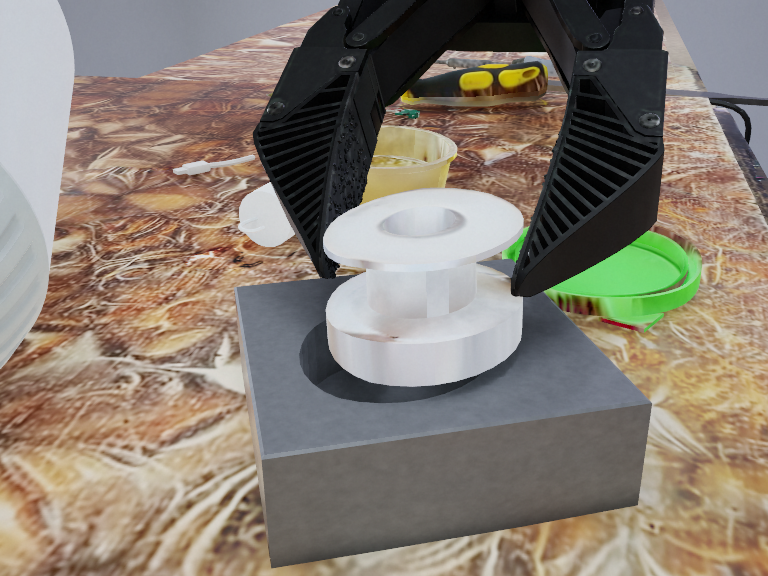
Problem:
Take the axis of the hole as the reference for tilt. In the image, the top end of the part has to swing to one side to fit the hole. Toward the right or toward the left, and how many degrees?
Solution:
Toward the right, 1.7°
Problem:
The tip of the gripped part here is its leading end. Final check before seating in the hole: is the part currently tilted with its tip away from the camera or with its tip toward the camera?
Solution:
It is tilted with its tip 1.5° away from the camera.
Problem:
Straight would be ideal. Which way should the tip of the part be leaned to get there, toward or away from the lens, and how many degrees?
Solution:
Toward the lens, 1.5°
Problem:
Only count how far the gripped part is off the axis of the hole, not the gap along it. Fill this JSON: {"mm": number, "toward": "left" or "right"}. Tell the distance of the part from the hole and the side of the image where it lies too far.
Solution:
{"mm": 7, "toward": "right"}
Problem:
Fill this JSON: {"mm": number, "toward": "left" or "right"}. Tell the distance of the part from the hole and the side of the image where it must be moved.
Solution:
{"mm": 7, "toward": "left"}
